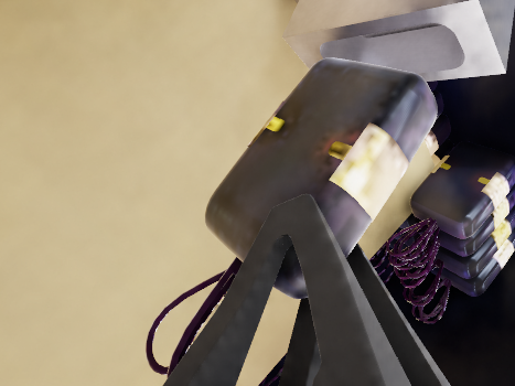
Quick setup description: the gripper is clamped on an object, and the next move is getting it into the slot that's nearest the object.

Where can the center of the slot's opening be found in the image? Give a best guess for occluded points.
(387, 55)
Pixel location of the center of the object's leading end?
(381, 75)
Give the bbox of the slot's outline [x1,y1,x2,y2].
[312, 19, 470, 82]
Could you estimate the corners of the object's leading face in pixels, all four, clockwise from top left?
(330, 53), (422, 69), (439, 99), (348, 79)
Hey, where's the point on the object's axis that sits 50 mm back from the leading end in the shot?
(309, 175)
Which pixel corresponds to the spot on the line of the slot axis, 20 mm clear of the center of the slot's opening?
(376, 93)
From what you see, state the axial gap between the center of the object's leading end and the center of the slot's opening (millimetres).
11 mm
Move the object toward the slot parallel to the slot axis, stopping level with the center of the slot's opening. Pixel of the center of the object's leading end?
(387, 54)
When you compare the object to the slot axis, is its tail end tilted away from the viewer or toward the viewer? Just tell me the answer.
Away
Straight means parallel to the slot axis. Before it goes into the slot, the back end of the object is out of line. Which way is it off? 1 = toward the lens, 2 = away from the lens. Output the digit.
2
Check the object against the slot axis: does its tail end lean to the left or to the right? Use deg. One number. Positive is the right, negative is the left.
-17
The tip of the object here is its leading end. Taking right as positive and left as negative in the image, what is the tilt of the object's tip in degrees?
17°
